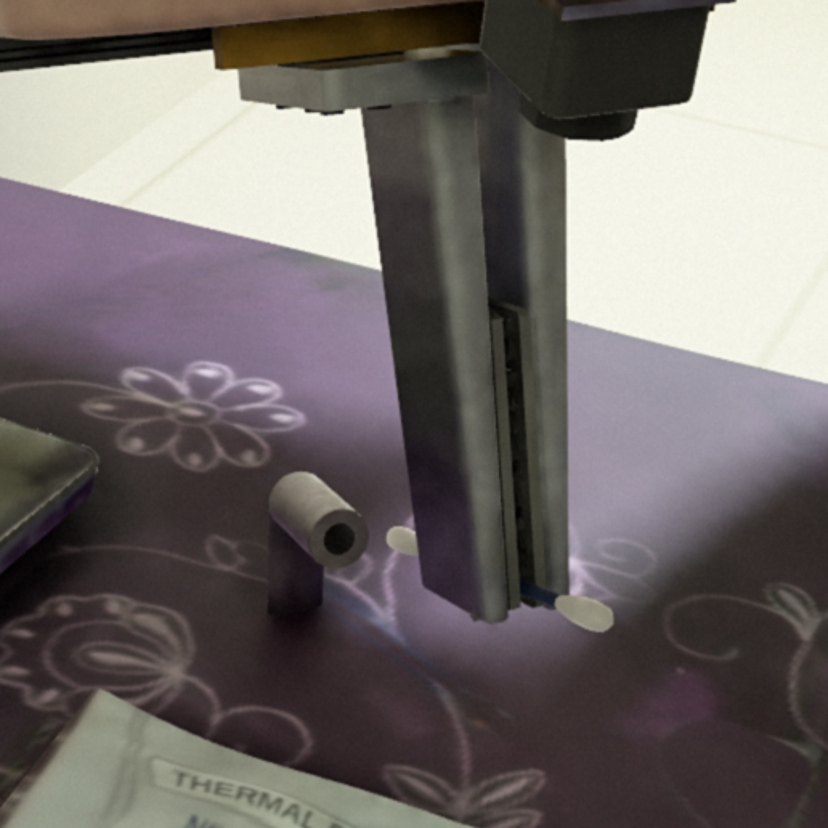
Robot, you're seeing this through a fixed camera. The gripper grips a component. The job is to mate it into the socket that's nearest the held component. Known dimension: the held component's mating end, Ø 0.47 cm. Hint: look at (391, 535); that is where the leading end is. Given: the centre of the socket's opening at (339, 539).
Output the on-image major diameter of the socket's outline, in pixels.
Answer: 33 px
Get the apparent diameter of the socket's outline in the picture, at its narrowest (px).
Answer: 29 px
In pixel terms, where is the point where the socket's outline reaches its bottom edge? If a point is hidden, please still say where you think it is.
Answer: (339, 554)
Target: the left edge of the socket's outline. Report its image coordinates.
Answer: (323, 541)
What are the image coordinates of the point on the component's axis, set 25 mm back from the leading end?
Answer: (449, 558)
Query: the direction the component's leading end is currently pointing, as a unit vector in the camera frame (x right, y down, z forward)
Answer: [-0.40, -0.13, 0.91]
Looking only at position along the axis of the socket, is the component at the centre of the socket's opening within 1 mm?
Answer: no
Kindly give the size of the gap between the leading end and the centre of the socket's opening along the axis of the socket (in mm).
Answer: 16.6 mm
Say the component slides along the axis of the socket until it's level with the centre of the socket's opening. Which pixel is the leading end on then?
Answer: (360, 508)
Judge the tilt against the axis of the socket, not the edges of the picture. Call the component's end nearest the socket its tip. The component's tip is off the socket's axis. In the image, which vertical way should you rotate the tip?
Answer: Up
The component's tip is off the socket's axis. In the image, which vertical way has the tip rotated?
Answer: Down
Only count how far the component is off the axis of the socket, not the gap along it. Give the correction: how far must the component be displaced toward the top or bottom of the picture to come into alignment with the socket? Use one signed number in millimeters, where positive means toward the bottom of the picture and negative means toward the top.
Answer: +5.7 mm
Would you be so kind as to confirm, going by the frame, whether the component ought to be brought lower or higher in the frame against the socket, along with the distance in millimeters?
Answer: Lower, 5.7 mm
